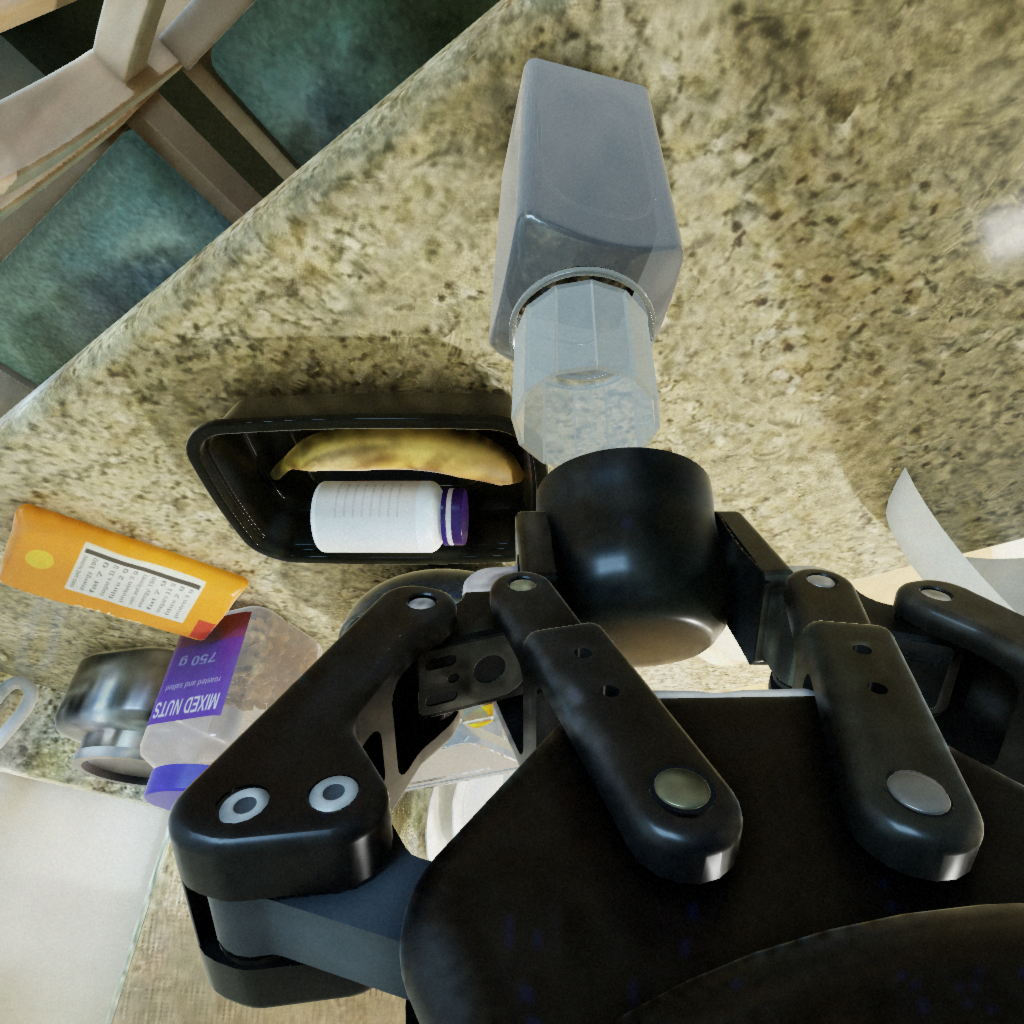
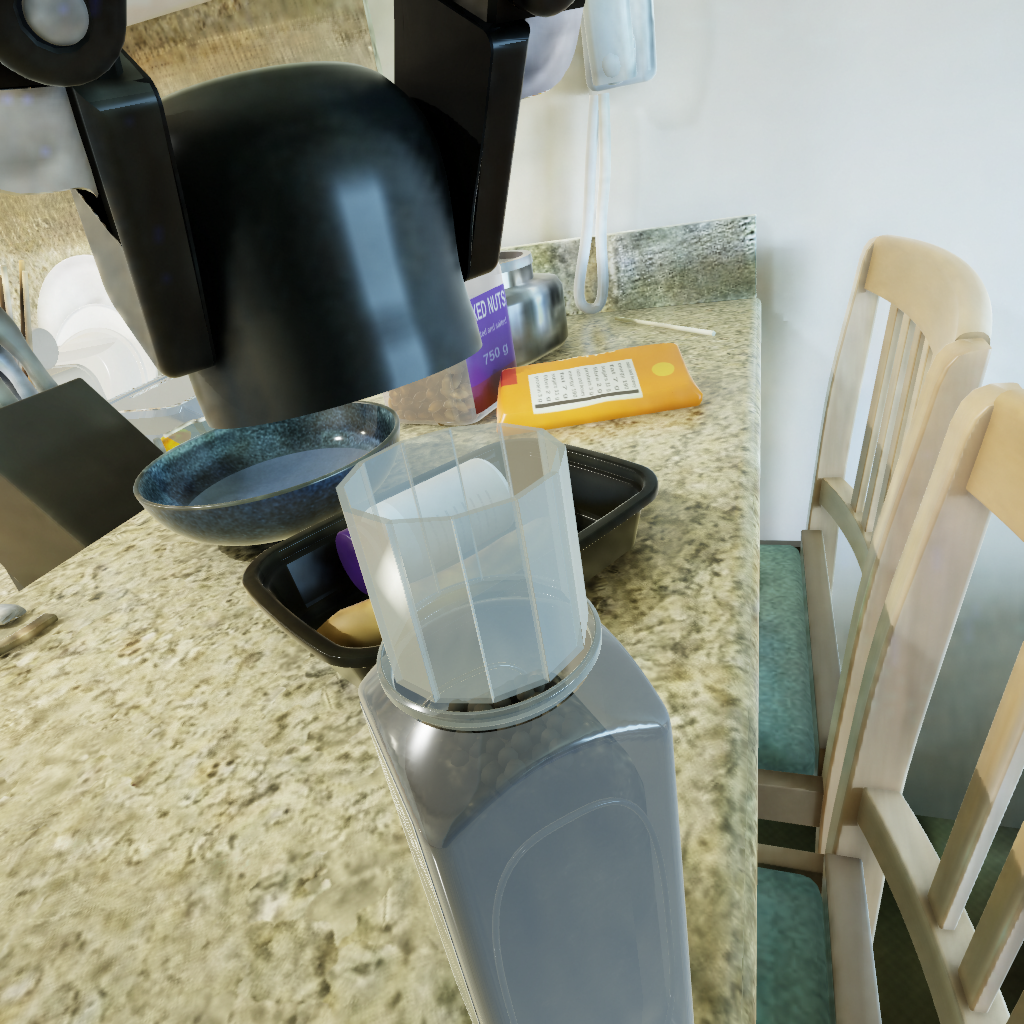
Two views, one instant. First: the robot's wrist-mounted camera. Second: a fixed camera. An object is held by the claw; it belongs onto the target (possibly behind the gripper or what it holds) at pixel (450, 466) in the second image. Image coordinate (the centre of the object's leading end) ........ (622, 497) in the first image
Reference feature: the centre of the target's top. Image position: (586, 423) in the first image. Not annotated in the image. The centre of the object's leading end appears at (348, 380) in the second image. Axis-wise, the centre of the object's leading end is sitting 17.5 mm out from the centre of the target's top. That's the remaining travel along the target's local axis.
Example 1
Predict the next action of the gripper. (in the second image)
Swing the object's tail end 3.6° to the right and 6.3° toward the viewer, pivoting on its leading end. Move the object 13.2 mm to the right and 4.7 mm toward the viewer. Then guide it straight on.
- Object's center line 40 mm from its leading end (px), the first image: (632, 641)
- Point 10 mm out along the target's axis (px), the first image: (587, 450)
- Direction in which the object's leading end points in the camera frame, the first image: [0.02, -0.87, 0.49]
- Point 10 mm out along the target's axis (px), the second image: (438, 413)
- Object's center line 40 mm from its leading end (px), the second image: (258, 114)
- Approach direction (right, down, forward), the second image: [0.16, 0.88, 0.45]
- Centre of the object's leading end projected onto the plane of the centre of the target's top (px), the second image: (374, 474)
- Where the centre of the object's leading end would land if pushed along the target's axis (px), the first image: (617, 448)
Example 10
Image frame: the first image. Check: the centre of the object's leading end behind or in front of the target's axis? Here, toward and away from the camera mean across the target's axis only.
Behind
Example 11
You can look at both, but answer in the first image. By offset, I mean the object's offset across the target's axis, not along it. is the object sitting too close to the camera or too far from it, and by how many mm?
too far from the camera, 11.3 mm
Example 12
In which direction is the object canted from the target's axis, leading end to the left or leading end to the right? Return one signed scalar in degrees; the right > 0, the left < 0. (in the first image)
0.6
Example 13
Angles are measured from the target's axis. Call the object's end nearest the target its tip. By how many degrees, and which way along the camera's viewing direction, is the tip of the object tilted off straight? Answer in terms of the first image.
7.3° toward the camera
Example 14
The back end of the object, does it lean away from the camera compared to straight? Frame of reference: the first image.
Yes
